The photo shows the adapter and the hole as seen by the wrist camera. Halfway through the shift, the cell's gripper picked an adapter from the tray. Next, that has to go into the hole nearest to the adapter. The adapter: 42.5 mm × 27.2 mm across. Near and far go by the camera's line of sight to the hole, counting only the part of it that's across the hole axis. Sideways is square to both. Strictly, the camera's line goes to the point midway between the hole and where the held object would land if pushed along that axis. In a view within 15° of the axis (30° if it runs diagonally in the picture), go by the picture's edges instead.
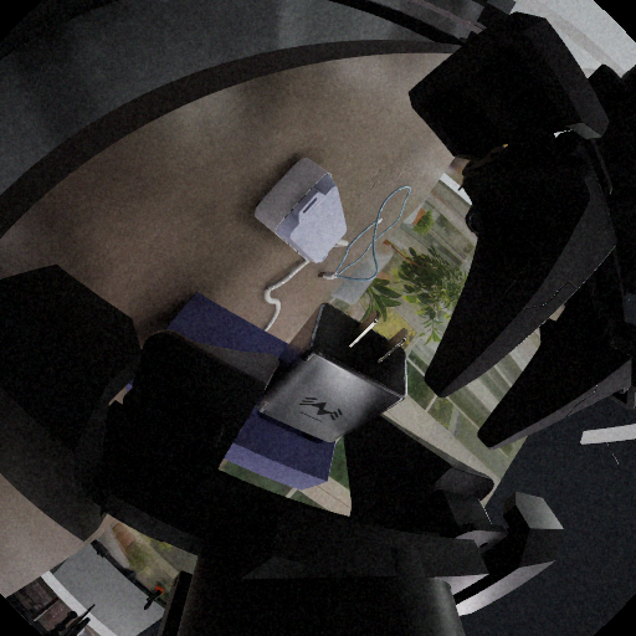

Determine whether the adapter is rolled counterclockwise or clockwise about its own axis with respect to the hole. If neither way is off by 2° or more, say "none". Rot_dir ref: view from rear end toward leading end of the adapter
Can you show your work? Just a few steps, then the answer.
Across its leading end, its midline runs from [262, 386] to [337, 421]
Matched to the hole, that would run from [262, 385] to [337, 422]
So it's rolled about 1° counterclockwise
Answer: none
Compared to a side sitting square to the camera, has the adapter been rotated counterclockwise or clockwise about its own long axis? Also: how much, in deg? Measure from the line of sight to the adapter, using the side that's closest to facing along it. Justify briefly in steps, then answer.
Across its leading end, its midline runs from [262, 386] to [337, 421]
Square to the camera, that would run from [273, 372] to [329, 437]
So it's rolled about 29° counterclockwise
Answer: 29° counterclockwise
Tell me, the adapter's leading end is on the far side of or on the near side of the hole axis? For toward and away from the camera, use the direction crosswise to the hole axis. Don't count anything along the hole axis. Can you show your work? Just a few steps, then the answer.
Leading end at [301, 405], hole at [295, 411]
Gap along the axis ≈ 27.7 mm
Pushed straight in, it lands at [279, 423]
Its miss has a component of 20.2 px to the near side
Scale that way ≈ 1.44 px/mm
Offset = 20.2 / 1.44 = 14.0 mm
Answer: near side
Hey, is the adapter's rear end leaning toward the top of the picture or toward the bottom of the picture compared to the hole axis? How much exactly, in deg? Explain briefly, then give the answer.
Leading end at [301, 405]
50 mm back along its center line: [361, 351]
If it were straight, that would be at [360, 350]
The difference has a component of 1.9 px toward the bottom of the picture
At about 2.69 px/mm, that's 1.9 / 2.69 = 0.7 mm
Its rear end leans asin(0.7 / 50) = 1° that way, so its leading end points toward the top of the picture
Answer: 1° down
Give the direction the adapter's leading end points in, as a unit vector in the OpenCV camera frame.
[-0.49, 0.60, 0.63]
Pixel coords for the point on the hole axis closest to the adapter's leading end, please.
[317, 391]
